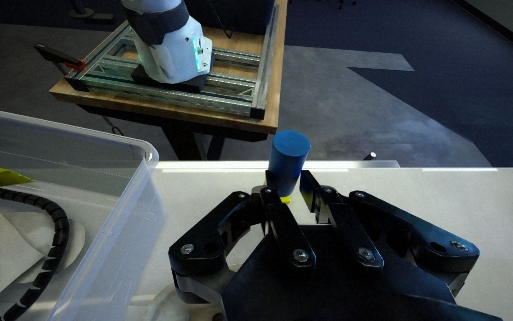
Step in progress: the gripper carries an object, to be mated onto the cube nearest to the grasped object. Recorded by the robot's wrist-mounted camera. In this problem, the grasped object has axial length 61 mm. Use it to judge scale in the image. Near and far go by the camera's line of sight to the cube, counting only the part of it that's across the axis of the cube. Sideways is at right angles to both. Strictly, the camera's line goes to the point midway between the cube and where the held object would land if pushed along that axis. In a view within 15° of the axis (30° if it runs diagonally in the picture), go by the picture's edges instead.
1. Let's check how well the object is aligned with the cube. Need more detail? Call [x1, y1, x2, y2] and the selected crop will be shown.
[230, 120, 340, 230]
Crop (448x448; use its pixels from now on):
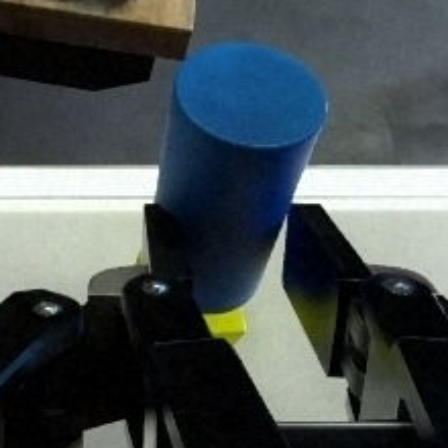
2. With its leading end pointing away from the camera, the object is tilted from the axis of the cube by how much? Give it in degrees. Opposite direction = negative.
-8
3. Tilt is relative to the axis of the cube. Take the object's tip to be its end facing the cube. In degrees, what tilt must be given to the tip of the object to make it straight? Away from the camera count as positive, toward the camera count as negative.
+8°
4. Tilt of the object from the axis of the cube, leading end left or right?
Right
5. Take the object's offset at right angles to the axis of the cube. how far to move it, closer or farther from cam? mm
farther, 5.2 mm
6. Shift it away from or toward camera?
Away
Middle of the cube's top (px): [192, 289]
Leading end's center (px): [202, 263]
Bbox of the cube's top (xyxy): [138, 242, 248, 340]
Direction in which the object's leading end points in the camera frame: [-0.07, 0.65, 0.76]
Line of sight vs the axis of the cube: 24°
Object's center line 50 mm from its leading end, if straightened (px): [255, 164]
